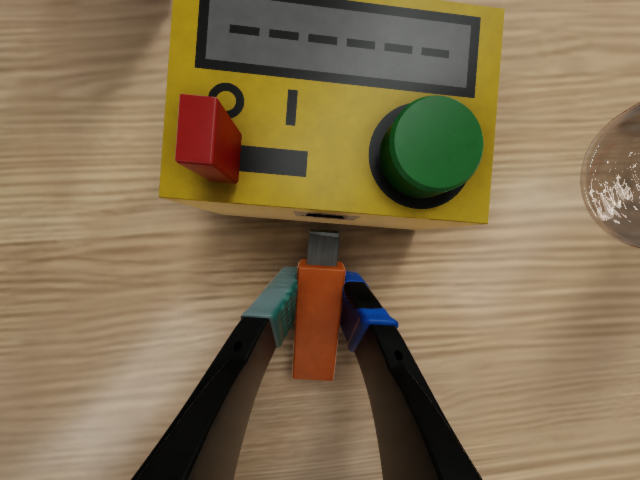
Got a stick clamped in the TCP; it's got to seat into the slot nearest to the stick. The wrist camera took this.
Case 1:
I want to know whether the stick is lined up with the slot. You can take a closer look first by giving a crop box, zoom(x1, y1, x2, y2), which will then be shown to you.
zoom(220, 180, 390, 350)
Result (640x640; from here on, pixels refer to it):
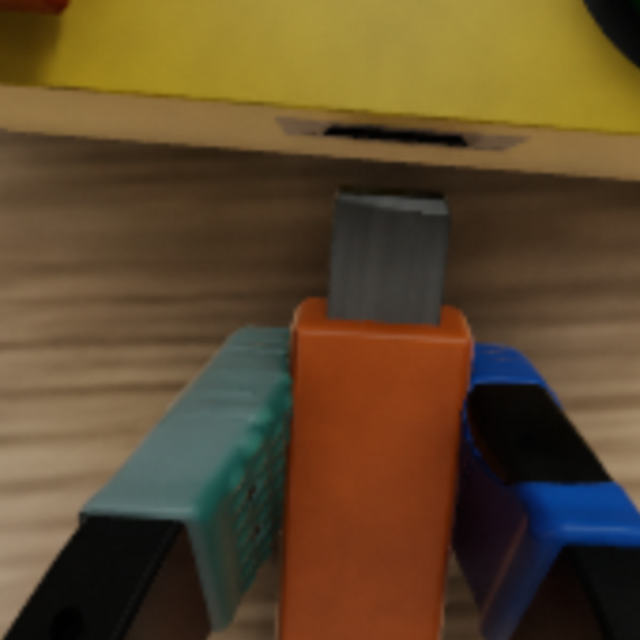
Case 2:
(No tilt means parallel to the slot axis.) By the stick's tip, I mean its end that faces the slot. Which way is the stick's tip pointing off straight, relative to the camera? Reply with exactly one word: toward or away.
toward
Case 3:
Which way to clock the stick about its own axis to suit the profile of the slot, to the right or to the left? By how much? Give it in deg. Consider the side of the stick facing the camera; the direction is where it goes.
1 deg right
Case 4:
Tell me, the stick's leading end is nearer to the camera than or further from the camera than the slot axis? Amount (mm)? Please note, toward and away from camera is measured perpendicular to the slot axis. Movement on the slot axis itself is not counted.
Unclear from this view: somewhere between 6.0 mm nearer and 8.0 mm further. A closer look or another angle would help.
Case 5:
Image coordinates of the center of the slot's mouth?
[398, 136]
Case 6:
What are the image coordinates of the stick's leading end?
[392, 191]
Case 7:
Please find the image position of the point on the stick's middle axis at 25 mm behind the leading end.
[375, 402]
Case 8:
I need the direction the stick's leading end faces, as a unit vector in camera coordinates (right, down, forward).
[0.07, -0.96, -0.25]
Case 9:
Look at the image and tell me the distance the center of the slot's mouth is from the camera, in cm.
7.8 cm
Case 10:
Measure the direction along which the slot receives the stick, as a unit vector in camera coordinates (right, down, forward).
[0.07, -1.00, 0.00]
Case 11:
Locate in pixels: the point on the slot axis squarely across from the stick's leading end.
[394, 189]
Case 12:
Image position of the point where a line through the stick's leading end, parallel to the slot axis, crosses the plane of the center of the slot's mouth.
[396, 140]
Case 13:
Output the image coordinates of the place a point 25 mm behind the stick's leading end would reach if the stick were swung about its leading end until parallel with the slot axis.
[375, 423]
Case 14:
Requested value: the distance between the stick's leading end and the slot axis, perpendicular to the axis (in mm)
4.5
